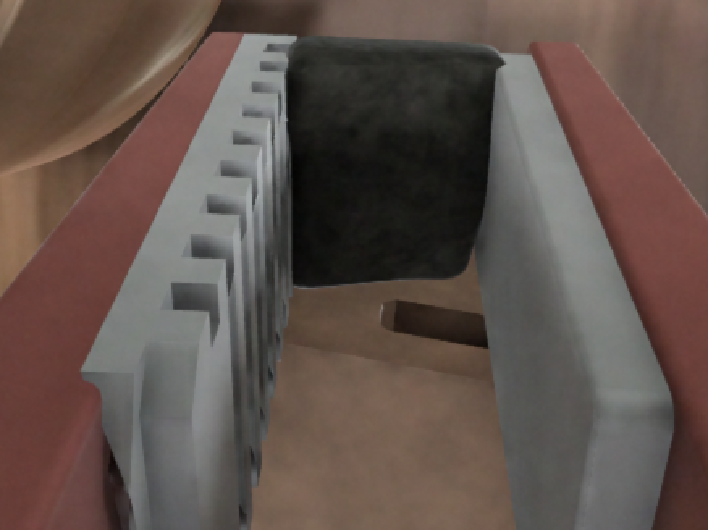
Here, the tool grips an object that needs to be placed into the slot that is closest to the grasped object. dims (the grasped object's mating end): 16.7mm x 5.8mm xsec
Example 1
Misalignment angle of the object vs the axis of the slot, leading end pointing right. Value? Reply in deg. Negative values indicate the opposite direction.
-1.4
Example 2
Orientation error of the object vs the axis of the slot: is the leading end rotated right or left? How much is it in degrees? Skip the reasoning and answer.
1.4 degrees left
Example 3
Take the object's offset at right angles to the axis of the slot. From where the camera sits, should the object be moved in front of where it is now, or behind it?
behind
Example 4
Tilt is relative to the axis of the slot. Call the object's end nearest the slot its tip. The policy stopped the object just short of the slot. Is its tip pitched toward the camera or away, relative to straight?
Its tip is pitched away from the camera.
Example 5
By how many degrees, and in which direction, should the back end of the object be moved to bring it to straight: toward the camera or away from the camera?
10.6°, away from the camera
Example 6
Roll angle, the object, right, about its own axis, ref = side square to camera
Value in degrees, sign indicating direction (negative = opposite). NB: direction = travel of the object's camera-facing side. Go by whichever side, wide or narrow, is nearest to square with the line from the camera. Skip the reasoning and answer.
+14.1
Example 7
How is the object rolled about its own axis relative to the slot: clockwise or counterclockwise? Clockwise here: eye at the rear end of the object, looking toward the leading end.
Counterclockwise
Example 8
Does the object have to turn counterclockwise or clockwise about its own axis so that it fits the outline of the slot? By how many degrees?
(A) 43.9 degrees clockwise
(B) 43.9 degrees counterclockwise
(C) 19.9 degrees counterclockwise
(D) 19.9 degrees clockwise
D
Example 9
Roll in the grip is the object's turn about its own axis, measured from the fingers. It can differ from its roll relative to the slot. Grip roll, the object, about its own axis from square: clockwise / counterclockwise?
Counterclockwise
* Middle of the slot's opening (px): [464, 327]
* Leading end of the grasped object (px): [375, 275]
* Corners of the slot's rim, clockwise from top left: [384, 297], [550, 326], [551, 360], [374, 328]
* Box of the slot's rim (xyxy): [374, 297, 551, 360]
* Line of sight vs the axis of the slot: 59.5 degrees
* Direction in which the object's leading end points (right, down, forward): [-0.09, 0.85, 0.53]
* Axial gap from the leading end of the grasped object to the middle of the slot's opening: 10.8 mm
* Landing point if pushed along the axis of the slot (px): [362, 382]
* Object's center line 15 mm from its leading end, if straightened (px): [394, 108]
